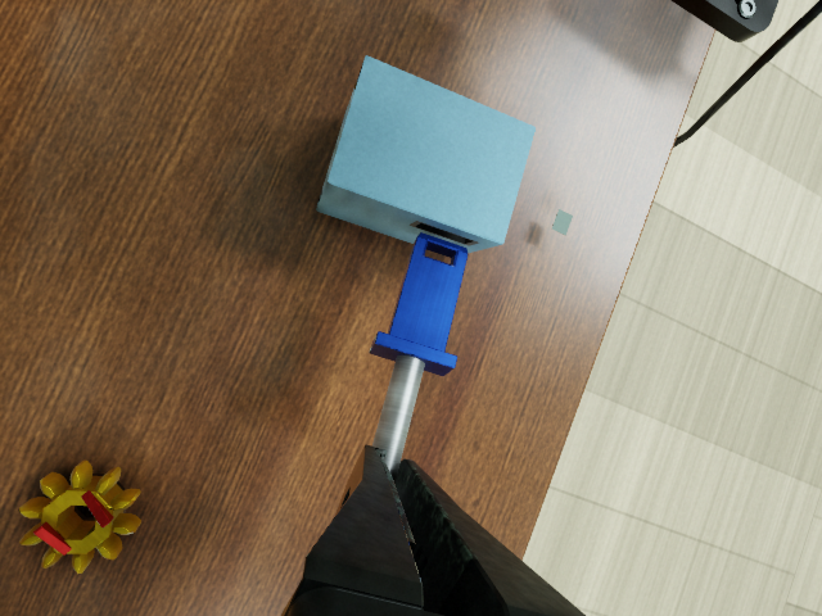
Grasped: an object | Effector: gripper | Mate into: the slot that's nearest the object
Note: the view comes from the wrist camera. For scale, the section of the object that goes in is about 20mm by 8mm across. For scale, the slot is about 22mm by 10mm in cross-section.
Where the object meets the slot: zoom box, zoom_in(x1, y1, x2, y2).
zoom_in(330, 160, 590, 420)
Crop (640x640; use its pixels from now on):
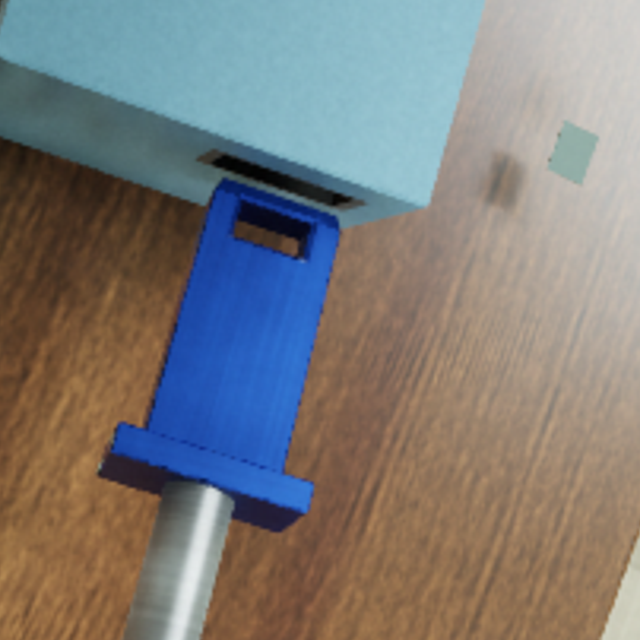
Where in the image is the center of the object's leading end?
[275, 204]
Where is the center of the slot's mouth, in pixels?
[281, 181]
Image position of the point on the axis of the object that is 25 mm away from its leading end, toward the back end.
[236, 351]
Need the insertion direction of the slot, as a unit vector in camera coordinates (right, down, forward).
[0.28, -0.96, 0.06]
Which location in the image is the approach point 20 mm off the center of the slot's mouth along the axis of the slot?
[246, 302]
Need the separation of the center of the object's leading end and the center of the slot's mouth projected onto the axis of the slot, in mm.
5
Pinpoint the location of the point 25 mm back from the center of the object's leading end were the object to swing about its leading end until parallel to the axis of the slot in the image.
[230, 362]
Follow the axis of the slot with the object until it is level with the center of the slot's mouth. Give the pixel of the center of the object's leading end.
[285, 172]
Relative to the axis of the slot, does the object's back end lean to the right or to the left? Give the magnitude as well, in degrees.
1° right
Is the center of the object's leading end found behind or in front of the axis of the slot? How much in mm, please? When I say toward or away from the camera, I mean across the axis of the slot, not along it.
Hard to tell from this view: somewhere between 12 mm in front and 1 mm in front. A closer look or another angle would help.
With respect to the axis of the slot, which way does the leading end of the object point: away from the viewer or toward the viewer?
Away
